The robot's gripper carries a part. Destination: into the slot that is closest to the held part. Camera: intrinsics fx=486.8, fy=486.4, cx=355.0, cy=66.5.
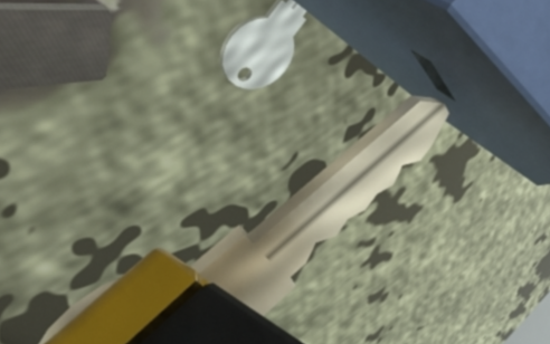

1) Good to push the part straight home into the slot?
Not yet. Tilt the part's rear end 6° right and 7° away from the camera, pivoting on its leading end. Turn it 11° clockwise, as seen from its rear end. Shift the part 3.4 mm left and 5.5 mm away from the camera. Then guide it straight in.
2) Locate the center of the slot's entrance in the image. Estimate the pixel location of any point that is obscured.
x=434, y=76
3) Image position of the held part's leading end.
x=440, y=103
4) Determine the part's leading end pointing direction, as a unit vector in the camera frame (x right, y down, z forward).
[0.76, -0.62, 0.22]
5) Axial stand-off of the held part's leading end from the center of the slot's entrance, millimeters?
3.5 mm
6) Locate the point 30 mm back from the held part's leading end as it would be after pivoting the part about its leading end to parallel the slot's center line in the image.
x=294, y=266
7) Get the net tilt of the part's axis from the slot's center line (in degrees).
9°
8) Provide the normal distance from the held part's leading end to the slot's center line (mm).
6.4 mm
